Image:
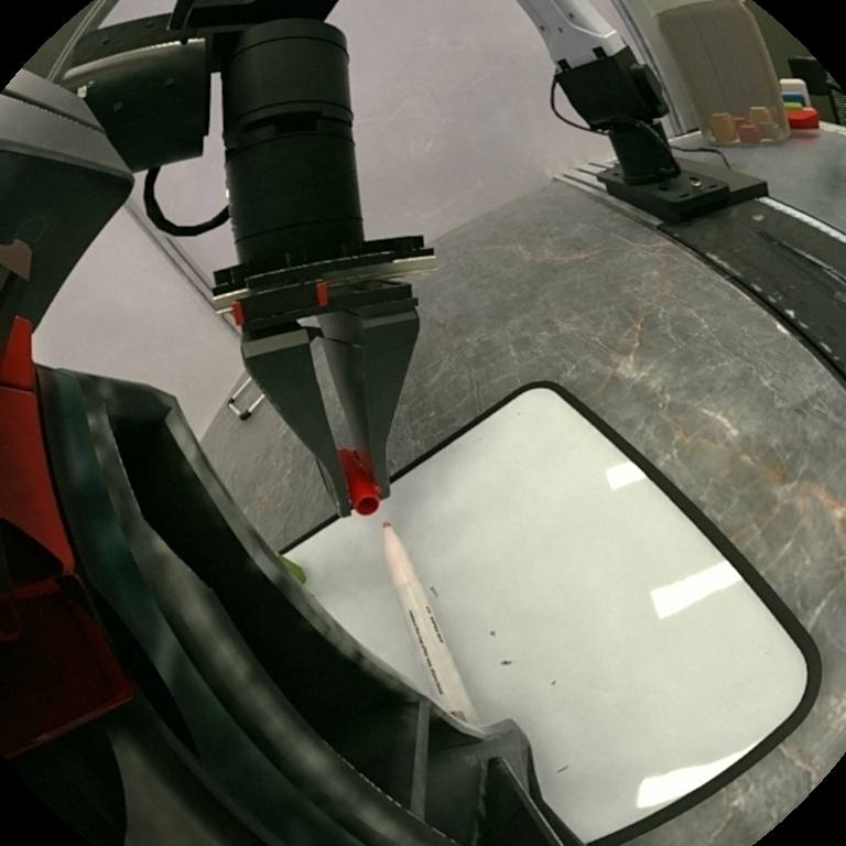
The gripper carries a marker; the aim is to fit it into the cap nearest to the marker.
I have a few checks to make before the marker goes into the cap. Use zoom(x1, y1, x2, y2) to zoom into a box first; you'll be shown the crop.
zoom(330, 450, 460, 580)
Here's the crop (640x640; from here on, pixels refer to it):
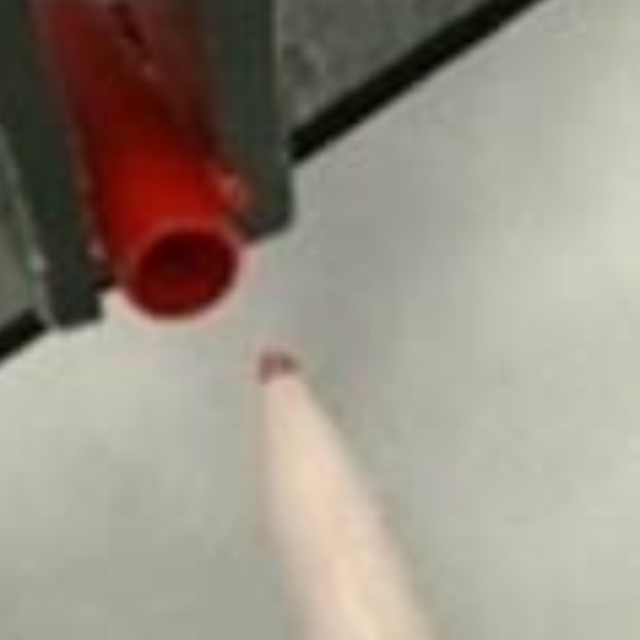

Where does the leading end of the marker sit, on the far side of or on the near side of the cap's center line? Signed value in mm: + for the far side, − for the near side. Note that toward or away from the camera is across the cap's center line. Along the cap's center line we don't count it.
7.4

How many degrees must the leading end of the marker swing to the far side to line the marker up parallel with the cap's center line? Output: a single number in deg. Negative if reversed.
6

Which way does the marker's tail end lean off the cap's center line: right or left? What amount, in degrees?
8° left

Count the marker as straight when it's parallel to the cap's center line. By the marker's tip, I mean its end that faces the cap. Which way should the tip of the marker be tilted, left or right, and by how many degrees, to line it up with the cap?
Left, 8 degrees

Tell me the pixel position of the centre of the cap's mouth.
(183, 272)

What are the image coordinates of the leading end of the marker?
(269, 352)

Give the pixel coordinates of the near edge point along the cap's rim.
(163, 235)

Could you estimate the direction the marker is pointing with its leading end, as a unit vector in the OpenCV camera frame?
[-0.31, -0.54, 0.78]

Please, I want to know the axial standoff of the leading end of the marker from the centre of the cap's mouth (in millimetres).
5.3

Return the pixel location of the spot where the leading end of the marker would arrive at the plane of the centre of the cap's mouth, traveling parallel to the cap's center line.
(248, 313)
